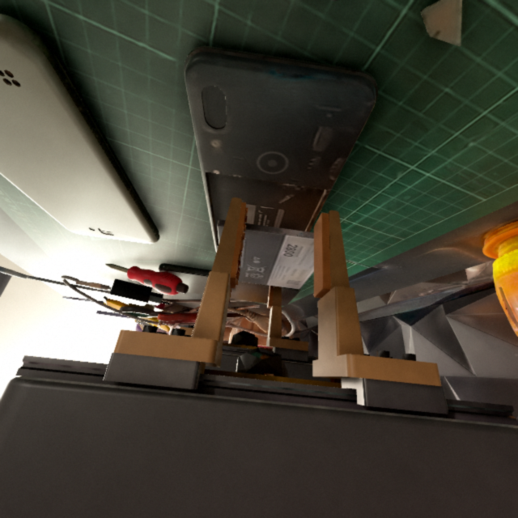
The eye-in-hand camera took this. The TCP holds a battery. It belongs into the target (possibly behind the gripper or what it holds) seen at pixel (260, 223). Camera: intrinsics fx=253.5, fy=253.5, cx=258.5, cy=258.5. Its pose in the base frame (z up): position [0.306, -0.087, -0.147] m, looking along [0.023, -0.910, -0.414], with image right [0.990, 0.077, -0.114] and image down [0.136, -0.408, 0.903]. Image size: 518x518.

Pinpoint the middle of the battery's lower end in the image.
(268, 259)

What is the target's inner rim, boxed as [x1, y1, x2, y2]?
[204, 171, 327, 256]

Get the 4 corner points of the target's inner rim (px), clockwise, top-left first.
(204, 171), (327, 189), (294, 256), (216, 245)

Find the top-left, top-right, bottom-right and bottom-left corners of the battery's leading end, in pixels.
(217, 218), (338, 235), (299, 285), (222, 275)

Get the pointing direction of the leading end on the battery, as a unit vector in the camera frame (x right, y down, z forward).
[0.10, -0.90, 0.42]

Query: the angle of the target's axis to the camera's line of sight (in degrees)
57.7 deg

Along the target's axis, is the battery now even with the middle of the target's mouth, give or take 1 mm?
no

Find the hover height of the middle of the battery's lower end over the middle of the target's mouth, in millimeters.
22.8 mm

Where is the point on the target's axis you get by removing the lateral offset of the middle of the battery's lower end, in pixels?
(255, 255)

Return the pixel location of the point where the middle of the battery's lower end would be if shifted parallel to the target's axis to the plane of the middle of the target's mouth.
(271, 228)

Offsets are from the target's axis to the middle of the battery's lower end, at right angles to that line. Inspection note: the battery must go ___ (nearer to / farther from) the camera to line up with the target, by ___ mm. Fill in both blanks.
Nearer to, 3.9 mm

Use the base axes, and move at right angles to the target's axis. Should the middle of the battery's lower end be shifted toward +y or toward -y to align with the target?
+y

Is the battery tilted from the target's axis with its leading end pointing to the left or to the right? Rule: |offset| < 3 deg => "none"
none

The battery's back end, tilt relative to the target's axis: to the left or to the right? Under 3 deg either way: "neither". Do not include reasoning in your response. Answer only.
neither

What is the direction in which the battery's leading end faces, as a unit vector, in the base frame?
[-0.01, -0.01, -1.00]

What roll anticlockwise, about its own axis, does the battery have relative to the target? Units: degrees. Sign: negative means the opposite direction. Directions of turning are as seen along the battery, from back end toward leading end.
-1.2

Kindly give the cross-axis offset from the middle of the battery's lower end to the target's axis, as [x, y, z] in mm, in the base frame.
[-8.1, 3.6, 0.0]

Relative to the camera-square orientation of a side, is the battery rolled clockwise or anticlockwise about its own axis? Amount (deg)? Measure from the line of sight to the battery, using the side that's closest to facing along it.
clockwise, 5.2 deg

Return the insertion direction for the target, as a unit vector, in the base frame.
[0.00, 0.00, -1.00]
